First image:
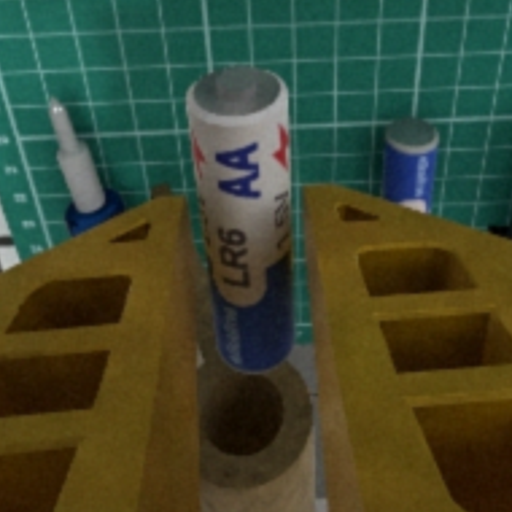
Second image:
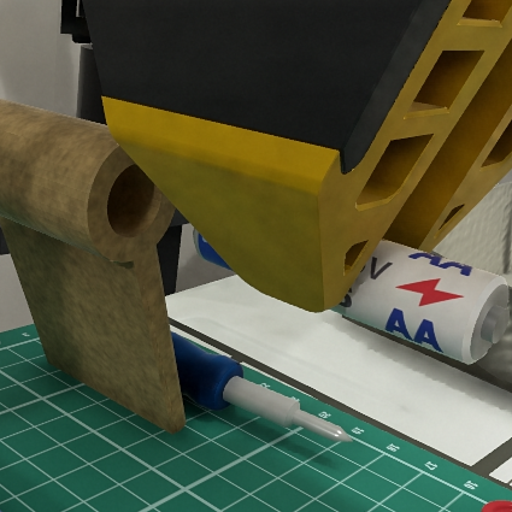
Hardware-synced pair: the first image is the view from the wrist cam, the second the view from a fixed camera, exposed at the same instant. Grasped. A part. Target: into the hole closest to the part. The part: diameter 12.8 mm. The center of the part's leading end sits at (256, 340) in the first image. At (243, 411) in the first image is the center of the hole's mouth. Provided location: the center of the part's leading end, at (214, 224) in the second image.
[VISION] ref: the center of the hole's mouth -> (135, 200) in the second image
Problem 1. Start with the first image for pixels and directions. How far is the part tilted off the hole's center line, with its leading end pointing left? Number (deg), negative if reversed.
0.6

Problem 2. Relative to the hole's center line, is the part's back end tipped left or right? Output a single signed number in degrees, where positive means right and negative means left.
0.6

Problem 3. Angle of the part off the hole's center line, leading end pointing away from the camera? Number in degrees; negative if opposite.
-0.9

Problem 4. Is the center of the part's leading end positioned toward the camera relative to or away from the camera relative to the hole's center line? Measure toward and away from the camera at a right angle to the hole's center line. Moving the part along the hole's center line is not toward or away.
toward

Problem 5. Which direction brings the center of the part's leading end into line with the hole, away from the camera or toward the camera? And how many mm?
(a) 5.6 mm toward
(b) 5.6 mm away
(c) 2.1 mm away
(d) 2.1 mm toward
c

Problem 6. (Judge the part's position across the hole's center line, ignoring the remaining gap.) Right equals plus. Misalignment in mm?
3.5 mm

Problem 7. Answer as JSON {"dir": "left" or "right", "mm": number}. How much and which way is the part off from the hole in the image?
{"dir": "right", "mm": 3.5}
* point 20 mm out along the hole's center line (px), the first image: (235, 344)
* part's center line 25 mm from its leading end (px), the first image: (247, 229)
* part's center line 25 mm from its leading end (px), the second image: (336, 268)
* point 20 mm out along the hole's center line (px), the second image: (212, 226)
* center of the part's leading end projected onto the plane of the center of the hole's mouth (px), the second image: (122, 194)
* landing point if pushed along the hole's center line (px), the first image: (263, 420)
